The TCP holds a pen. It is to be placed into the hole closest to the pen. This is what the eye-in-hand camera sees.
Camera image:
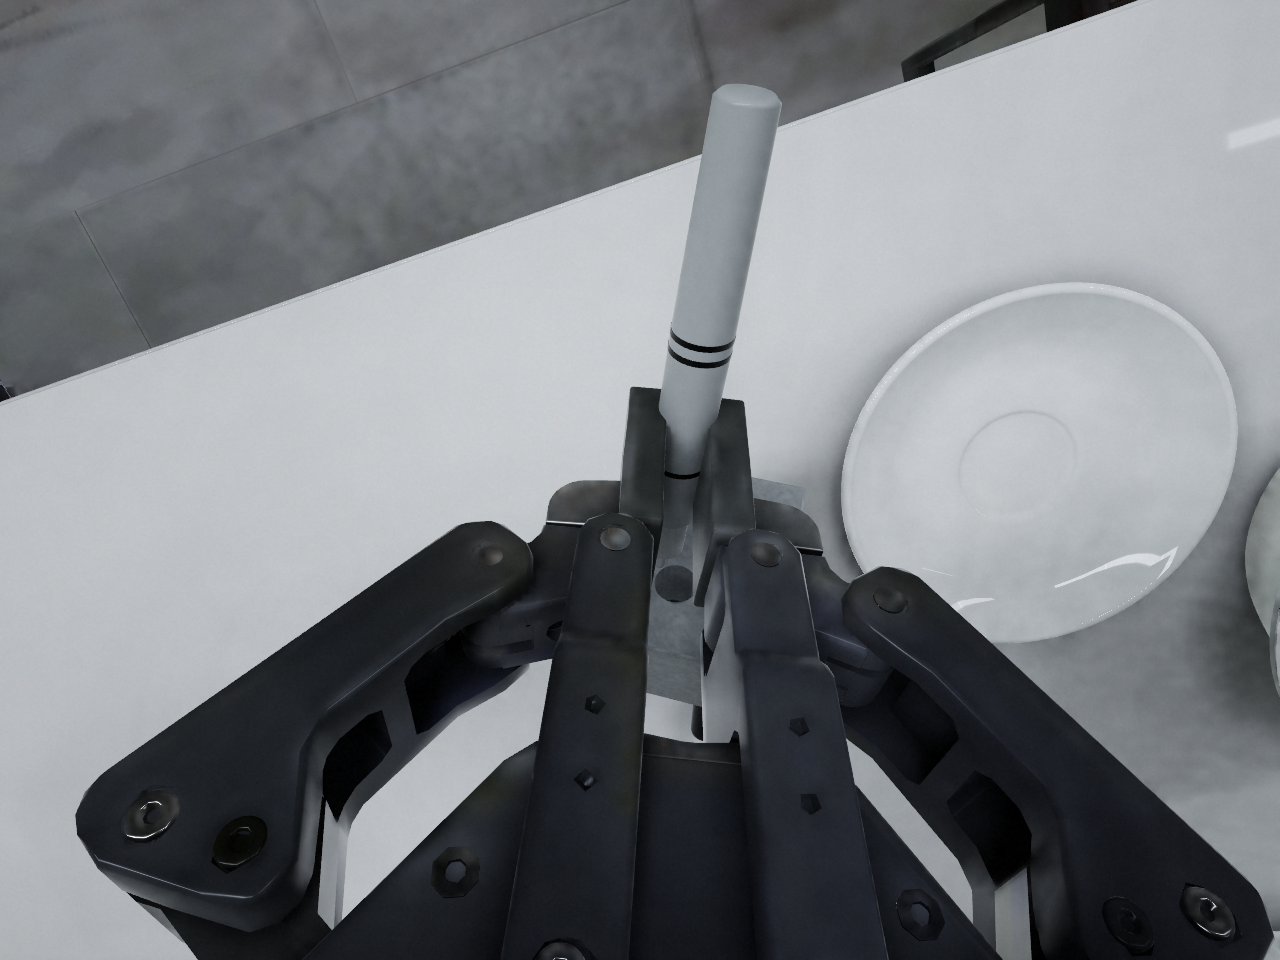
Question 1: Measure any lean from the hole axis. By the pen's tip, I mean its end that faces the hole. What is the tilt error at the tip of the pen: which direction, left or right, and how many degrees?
Left, 4°
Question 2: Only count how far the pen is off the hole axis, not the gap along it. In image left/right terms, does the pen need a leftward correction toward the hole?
No
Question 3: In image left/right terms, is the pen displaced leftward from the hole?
Yes
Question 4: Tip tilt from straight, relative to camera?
10° toward the camera.
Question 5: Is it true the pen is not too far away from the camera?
No
